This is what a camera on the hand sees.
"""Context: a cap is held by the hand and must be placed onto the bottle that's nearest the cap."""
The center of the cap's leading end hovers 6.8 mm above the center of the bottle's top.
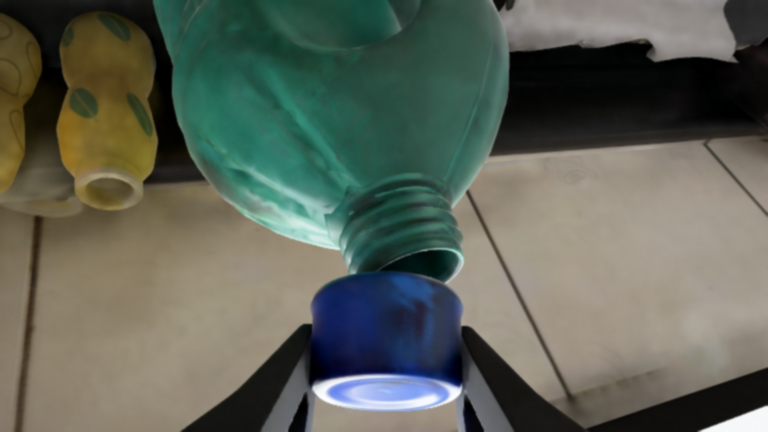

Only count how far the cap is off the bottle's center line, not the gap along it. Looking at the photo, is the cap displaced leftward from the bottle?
Yes
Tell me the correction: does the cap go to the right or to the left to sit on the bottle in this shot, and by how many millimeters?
To the right, 8 millimeters
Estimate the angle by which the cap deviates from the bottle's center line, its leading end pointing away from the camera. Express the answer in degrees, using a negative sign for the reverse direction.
3
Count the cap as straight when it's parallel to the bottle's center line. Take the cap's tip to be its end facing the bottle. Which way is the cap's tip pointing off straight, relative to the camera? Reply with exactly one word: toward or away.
away
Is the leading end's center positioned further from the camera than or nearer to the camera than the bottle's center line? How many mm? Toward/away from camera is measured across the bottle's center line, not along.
nearer, 6 mm
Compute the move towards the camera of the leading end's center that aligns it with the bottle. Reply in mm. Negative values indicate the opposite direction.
-6
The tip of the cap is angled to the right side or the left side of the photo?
It is angled to the right side.
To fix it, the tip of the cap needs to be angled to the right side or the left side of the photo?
It needs to be angled to the left side.
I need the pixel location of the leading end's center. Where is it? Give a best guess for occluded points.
[386, 304]
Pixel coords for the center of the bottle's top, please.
[413, 277]
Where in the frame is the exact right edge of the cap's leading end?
[462, 300]
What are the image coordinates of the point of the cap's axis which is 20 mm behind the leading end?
[385, 394]
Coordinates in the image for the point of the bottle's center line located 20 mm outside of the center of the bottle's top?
[442, 353]
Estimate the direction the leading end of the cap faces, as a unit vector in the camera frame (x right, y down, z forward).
[0.02, -0.83, 0.56]
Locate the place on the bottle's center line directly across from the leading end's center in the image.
[422, 301]
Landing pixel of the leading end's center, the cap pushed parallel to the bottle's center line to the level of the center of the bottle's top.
[378, 279]
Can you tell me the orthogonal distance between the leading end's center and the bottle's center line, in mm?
10 mm
